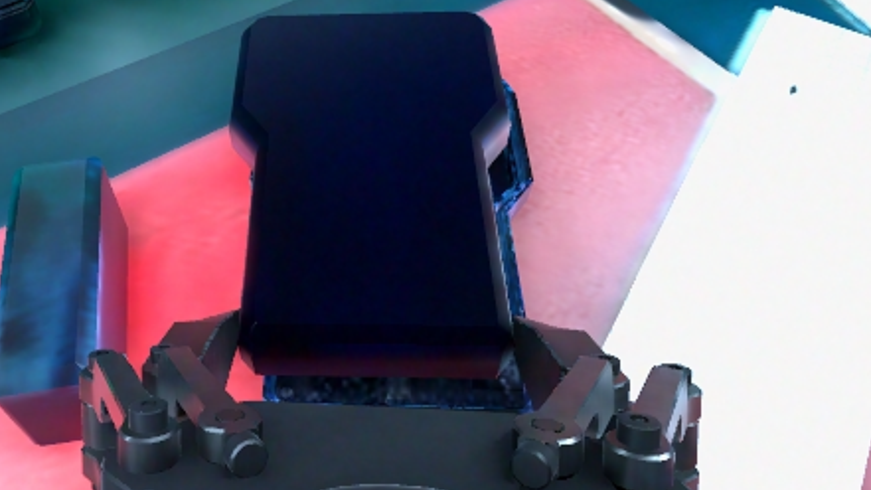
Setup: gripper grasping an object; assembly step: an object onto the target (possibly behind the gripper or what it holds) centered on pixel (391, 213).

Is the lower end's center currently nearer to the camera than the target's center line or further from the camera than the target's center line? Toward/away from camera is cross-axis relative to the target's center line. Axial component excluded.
further
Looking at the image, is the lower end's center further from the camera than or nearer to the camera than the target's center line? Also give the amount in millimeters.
further, 7 mm
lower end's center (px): [368, 184]
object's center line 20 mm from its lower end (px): [368, 149]
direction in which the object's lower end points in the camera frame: [0.07, 0.65, 0.76]
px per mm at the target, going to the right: 2.8
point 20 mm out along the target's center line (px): [394, 179]
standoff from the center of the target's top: 6 mm
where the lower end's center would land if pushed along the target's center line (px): [367, 195]
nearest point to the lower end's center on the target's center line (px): [392, 203]
